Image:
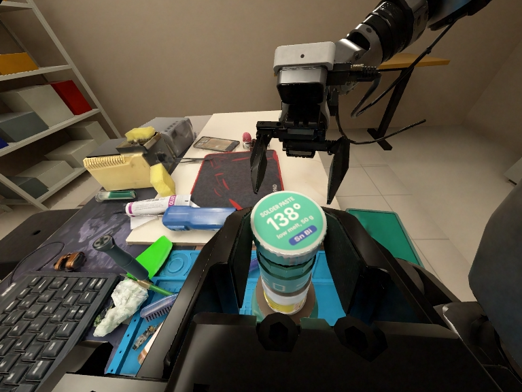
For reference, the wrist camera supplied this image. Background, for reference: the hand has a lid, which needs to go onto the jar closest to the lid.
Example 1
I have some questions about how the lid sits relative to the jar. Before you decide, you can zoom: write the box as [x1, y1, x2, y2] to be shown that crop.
[230, 190, 340, 300]
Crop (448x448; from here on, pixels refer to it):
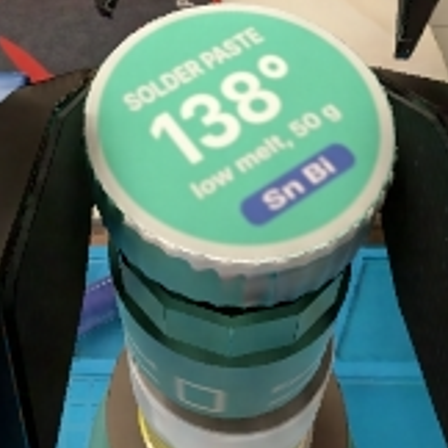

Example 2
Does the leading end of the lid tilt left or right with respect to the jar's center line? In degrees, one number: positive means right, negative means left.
-0.7

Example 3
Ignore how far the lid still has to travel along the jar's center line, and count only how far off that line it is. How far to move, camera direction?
3.4 mm toward the camera.

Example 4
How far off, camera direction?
3.4 mm too far from the camera.

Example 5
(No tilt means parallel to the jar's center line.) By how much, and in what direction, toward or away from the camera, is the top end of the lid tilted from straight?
4.7° toward the camera
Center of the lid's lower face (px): (231, 165)
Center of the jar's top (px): (229, 208)
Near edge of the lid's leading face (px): (222, 308)
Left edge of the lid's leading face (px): (92, 151)
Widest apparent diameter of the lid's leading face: 291 px
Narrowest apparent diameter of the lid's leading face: 251 px
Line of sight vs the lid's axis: 30.6 degrees
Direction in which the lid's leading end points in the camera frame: [0.07, 0.66, 0.74]
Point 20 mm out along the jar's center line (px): (234, 115)
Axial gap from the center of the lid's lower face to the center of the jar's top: 5.4 mm
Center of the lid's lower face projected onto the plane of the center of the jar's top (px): (230, 187)
